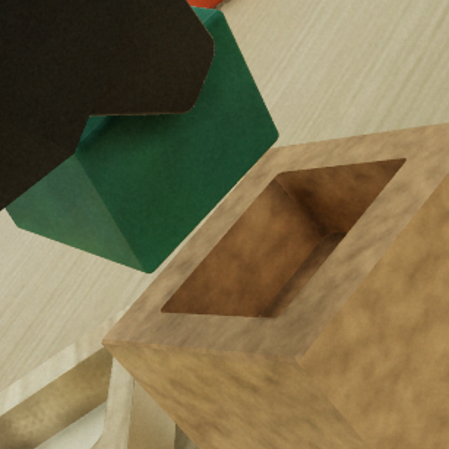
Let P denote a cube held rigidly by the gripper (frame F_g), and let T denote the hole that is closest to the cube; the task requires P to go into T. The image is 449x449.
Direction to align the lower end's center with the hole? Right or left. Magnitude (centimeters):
1.05 cm right

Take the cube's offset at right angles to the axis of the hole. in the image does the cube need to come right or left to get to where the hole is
right

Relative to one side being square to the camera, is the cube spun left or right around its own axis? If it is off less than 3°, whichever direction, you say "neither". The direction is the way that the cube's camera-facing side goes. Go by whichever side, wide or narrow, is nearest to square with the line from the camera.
Right

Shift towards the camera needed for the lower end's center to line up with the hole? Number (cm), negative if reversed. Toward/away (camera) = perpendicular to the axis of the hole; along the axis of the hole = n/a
0.62

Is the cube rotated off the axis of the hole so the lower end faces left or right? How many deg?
10° left

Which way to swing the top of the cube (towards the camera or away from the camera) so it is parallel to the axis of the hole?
Away

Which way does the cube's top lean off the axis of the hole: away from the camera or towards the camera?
Towards

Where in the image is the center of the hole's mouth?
(278, 237)

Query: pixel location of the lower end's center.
(147, 184)

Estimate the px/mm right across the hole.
6.3

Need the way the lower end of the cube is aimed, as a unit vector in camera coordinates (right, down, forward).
[0.37, 0.70, 0.61]

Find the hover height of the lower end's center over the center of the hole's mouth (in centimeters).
1.88

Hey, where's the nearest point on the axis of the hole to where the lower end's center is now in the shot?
(206, 150)

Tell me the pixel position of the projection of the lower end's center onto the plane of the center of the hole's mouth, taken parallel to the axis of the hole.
(219, 269)
